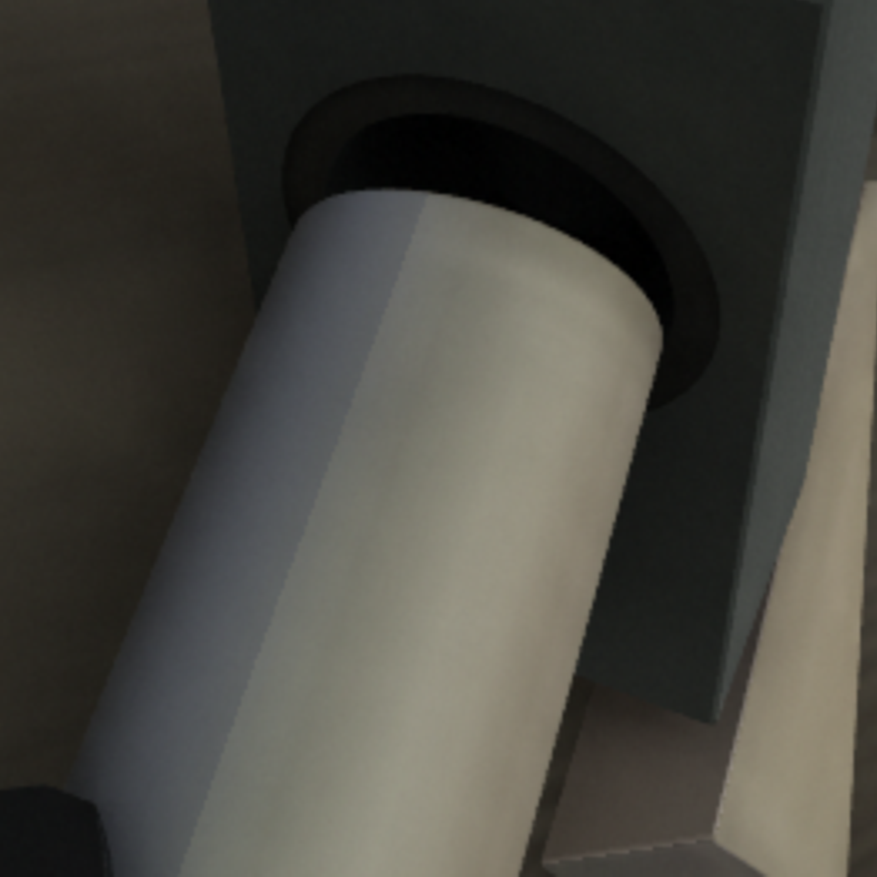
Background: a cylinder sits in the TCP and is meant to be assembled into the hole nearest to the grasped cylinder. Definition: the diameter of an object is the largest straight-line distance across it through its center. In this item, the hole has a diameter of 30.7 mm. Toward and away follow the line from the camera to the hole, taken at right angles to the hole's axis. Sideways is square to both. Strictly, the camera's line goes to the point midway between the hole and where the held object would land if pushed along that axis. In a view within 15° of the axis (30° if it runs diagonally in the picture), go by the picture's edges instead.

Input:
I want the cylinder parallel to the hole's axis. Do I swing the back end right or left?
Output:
left
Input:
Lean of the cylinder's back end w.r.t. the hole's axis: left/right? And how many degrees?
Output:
right, 11°
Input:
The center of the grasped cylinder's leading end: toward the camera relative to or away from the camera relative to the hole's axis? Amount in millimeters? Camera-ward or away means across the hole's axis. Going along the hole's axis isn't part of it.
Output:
toward, 2.6 mm
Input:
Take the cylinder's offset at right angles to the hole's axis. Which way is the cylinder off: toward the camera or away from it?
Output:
Toward the camera, 2.6 mm.
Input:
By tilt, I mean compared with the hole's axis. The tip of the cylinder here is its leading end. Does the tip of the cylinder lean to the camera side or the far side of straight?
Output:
It leans to the camera side, by 12°.
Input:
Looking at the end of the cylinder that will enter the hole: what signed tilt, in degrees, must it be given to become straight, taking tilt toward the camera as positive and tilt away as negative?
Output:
-12°
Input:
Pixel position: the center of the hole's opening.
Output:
[494, 261]
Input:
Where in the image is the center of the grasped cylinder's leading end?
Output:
[479, 285]
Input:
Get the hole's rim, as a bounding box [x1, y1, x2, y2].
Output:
[323, 113, 674, 390]
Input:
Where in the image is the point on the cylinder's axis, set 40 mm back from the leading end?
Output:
[294, 821]
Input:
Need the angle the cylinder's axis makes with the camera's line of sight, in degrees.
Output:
66°
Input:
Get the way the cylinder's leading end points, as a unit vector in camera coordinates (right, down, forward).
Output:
[0.25, -0.81, 0.53]
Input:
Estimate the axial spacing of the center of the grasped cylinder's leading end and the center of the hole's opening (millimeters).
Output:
4.6 mm
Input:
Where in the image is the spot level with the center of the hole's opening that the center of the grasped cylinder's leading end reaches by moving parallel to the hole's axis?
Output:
[504, 244]
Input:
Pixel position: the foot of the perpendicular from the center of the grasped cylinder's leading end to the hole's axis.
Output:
[469, 302]
